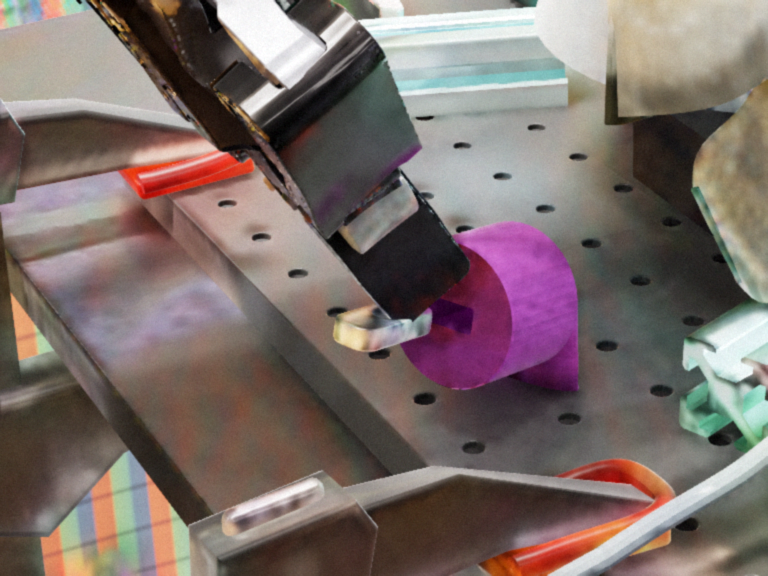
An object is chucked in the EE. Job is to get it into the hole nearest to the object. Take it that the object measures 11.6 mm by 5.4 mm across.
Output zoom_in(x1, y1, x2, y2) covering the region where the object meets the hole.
zoom_in(300, 190, 490, 380)
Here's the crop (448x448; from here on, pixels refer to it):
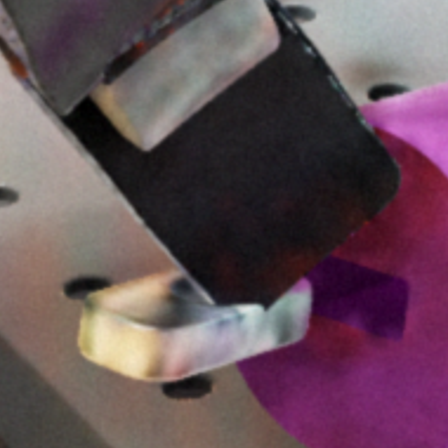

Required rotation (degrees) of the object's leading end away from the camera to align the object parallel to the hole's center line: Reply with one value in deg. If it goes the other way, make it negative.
0

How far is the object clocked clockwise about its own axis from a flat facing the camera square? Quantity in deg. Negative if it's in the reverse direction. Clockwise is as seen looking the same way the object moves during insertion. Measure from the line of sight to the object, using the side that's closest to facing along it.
31

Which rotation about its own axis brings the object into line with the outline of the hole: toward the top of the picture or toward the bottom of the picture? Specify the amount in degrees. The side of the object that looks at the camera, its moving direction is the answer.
2 degrees up

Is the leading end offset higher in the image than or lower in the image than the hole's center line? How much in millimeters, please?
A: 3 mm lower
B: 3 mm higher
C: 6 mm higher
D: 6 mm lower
B

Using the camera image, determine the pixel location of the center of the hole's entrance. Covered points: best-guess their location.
[354, 295]

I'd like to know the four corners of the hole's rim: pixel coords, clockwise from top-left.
[306, 247], [410, 281], [402, 343], [299, 308]

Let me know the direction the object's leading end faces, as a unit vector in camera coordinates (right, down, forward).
[0.62, -0.18, 0.76]

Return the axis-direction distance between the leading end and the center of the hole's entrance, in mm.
12

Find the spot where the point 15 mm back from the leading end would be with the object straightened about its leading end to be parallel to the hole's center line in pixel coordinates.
[183, 322]

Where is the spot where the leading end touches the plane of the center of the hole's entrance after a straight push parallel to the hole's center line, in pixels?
[351, 268]

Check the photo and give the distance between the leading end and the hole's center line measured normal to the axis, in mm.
3
